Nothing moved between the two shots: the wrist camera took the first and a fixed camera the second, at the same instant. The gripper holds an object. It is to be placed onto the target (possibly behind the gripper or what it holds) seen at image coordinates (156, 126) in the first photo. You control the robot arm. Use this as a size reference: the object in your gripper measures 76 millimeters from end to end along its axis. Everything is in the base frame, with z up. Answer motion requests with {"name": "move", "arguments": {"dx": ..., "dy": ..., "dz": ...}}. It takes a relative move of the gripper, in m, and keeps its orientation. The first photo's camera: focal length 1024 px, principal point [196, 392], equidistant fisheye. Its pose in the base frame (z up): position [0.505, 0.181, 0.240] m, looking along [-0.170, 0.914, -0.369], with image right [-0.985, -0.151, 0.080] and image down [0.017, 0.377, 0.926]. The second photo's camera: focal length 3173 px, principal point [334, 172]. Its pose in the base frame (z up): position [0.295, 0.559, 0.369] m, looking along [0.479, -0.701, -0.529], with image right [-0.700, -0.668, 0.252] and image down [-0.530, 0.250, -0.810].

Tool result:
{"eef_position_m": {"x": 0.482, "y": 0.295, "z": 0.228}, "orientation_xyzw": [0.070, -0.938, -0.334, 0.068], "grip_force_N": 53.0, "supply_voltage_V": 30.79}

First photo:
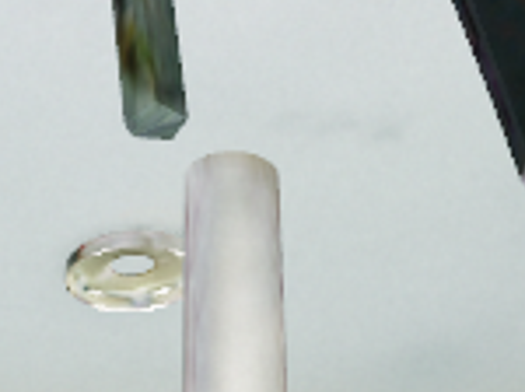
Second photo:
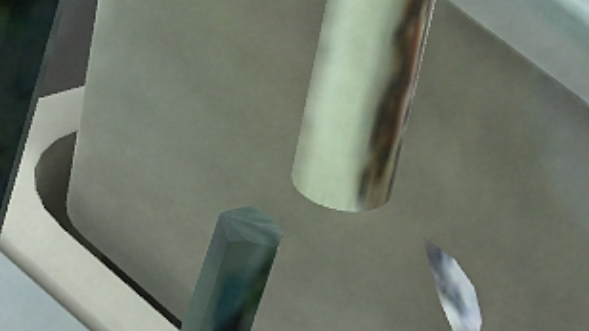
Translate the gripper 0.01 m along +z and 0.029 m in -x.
{"name": "move", "arguments": {"dx": -0.029, "dy": 0.000, "dz": 0.010}}
